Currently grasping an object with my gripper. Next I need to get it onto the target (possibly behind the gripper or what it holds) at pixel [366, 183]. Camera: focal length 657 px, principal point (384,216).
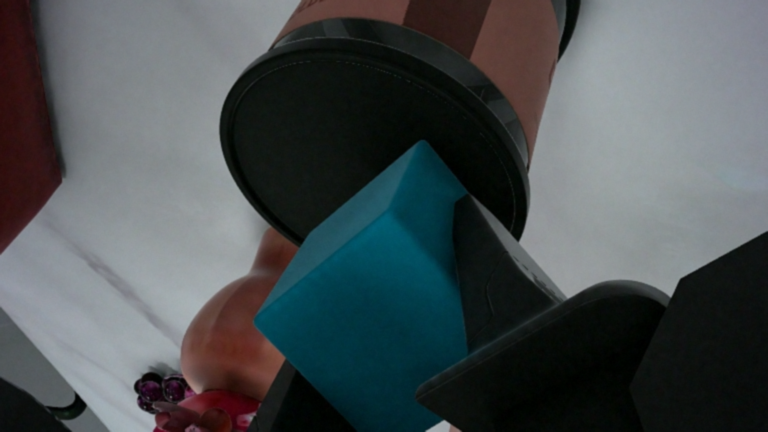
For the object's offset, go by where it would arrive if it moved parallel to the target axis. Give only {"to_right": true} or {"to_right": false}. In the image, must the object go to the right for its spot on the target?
{"to_right": false}
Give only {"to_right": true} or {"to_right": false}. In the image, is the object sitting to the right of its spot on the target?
{"to_right": true}
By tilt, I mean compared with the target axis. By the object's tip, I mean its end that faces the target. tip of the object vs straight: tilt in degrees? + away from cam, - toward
+24°
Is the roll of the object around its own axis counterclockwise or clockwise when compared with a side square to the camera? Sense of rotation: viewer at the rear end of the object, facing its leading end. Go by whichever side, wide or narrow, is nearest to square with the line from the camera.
clockwise
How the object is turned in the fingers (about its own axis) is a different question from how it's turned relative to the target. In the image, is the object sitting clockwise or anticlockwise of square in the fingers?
clockwise
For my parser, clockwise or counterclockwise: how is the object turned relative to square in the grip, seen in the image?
clockwise
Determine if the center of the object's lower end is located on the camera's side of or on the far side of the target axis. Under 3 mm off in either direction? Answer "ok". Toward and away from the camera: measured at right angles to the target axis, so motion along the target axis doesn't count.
camera's side
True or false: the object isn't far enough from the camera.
True
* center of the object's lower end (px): (417,249)
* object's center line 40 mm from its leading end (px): (388,344)
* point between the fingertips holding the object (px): (400,265)
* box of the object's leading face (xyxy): [303, 136, 536, 345]
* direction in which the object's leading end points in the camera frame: [0.18, -0.42, 0.89]
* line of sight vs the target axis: 50 degrees
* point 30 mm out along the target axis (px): (328,268)
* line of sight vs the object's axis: 29 degrees
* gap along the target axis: 18.1 mm
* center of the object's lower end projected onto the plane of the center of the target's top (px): (434,198)
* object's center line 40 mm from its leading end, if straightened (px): (368,391)
